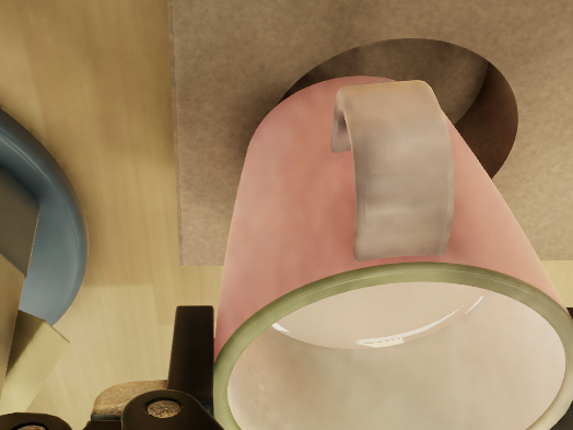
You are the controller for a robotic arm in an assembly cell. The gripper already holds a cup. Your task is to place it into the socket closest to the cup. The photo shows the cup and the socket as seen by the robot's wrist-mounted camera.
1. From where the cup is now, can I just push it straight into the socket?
Not yet. Tilt the cup's back end 3.3° farther from the camera, pivoting on its leading end. Move the cup 10.0 mm right. Then push it straight in.
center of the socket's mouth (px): (388, 144)
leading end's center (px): (348, 159)
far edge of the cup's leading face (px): (366, 229)
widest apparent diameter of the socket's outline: 259 px
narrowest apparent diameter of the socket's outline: 185 px
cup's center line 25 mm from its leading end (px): (362, 232)
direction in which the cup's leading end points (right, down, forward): [-0.01, -0.66, 0.75]
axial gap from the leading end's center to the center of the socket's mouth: 1.9 mm
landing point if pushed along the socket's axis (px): (347, 153)
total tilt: 3.3°
